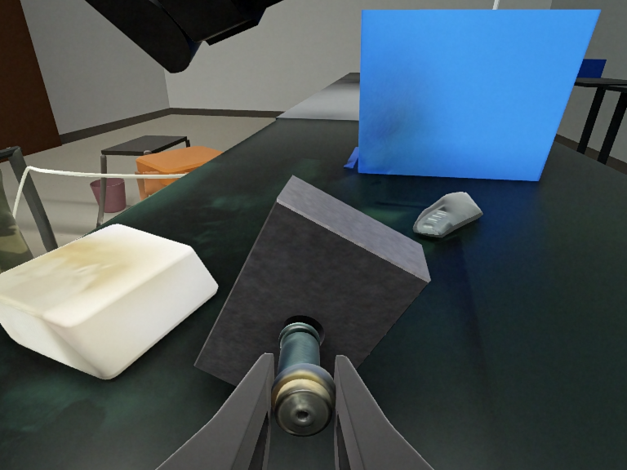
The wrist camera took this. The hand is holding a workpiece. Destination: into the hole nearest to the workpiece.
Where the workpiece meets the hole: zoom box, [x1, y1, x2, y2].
[230, 240, 440, 450]
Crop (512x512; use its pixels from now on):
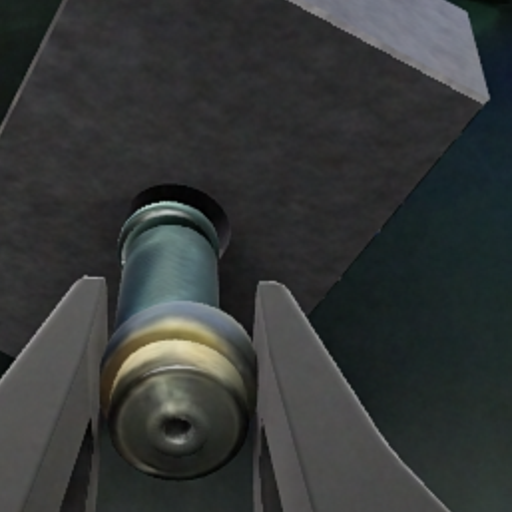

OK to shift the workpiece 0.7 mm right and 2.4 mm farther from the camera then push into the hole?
No. Tilt the workpiece's back end 7° left and 12° farther from the camera, pivoting on its leading end. Then make that move, and slide it straight in.

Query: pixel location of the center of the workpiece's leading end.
(168, 245)

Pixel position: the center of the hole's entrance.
(177, 228)

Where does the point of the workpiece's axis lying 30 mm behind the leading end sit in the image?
(161, 397)

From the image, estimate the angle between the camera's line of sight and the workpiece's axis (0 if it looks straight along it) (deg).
32°

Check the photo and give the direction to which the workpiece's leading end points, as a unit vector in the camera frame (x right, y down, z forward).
[-0.01, -0.28, 0.96]

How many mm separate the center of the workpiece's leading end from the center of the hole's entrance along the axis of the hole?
6.6 mm

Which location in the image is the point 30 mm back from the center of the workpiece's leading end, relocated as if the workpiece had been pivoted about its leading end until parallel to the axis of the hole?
(120, 430)

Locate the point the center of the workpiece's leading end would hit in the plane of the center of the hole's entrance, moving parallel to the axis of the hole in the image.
(176, 214)

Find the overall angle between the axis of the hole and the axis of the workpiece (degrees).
13°
